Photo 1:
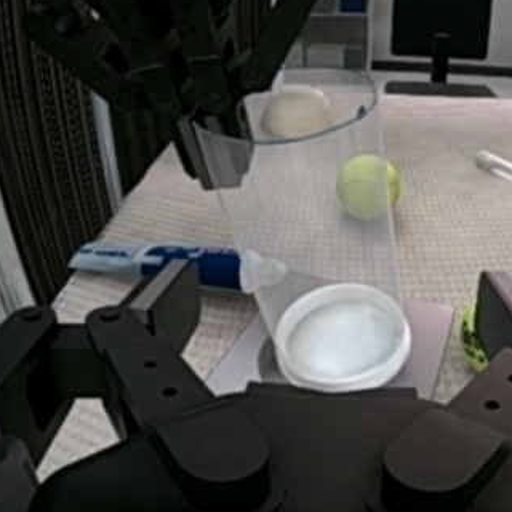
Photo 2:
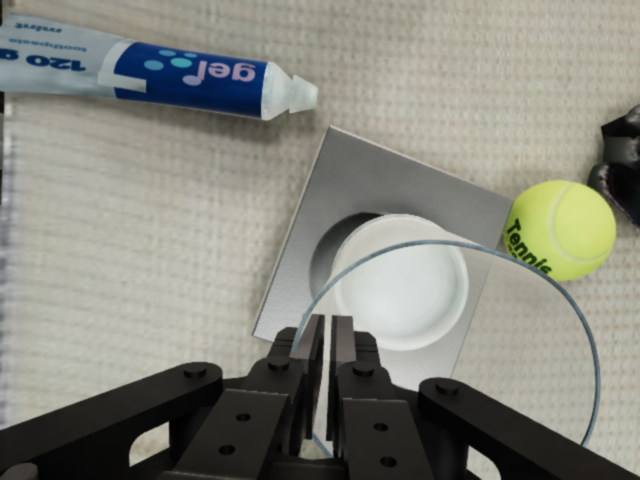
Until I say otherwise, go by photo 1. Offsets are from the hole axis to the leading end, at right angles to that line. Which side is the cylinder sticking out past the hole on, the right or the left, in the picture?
right
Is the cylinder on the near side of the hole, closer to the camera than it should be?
Yes
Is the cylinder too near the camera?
Yes
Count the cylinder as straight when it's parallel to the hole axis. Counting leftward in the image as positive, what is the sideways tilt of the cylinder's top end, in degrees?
9.9°
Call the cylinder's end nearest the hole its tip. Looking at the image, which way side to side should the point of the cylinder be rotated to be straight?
Left
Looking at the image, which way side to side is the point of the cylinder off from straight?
Right
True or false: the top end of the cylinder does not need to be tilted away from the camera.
False
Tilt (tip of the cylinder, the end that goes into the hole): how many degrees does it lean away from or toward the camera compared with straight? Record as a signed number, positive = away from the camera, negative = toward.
6.0°
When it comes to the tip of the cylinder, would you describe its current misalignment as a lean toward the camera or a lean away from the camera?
Away
